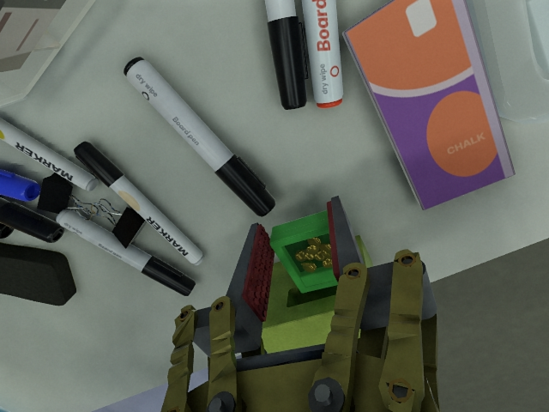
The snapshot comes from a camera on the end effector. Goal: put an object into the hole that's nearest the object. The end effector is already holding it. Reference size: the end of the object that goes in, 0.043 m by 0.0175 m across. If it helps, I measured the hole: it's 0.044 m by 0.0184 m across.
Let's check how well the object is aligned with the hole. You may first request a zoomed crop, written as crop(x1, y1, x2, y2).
crop(270, 190, 430, 350)
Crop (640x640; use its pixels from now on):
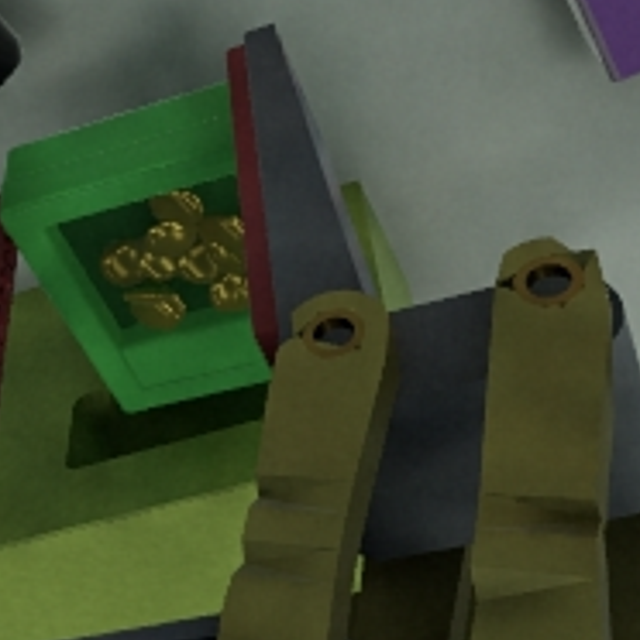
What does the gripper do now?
Tilt the object's tail end 9 deg to the far side, pivoting on its leading end. Move the object 0.014 m left. Then push it straight in.
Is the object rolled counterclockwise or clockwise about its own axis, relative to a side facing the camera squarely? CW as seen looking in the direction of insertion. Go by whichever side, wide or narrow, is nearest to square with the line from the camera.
Clockwise
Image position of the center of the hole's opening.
(178, 402)
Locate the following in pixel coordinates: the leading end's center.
(236, 353)
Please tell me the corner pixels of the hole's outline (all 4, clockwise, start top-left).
(74, 397), (291, 333), (298, 408), (64, 472)
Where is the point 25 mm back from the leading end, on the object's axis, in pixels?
(187, 263)
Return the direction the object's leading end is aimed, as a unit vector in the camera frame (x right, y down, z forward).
[0.43, 0.74, 0.52]
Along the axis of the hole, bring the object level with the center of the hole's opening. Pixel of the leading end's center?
(242, 363)
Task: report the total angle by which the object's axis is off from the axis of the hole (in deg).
9 deg
